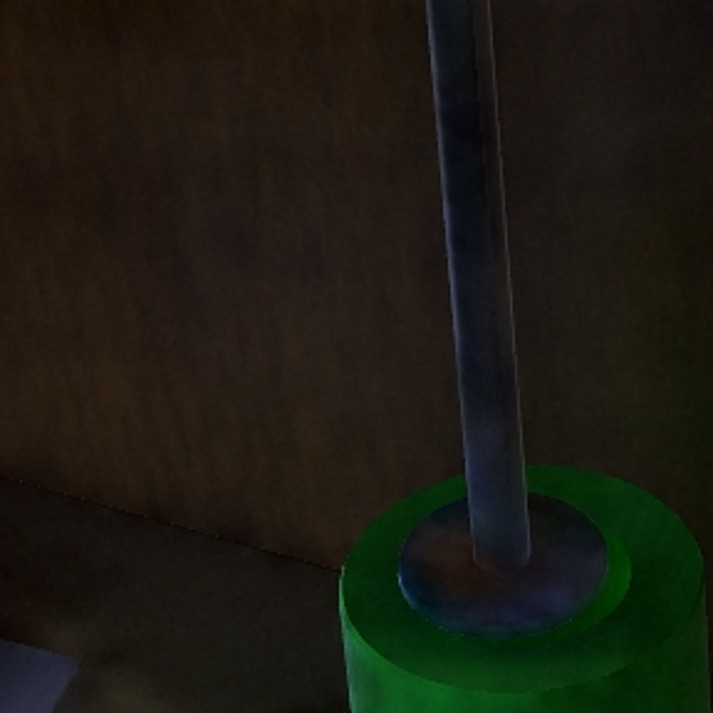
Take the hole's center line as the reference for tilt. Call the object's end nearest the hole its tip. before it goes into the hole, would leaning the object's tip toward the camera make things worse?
no
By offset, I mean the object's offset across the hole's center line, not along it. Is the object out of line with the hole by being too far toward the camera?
Yes
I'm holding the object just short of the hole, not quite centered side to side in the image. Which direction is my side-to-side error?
Leftward.
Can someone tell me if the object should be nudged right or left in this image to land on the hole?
It should be nudged right.
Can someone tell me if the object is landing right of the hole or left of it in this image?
It's landing left of it.
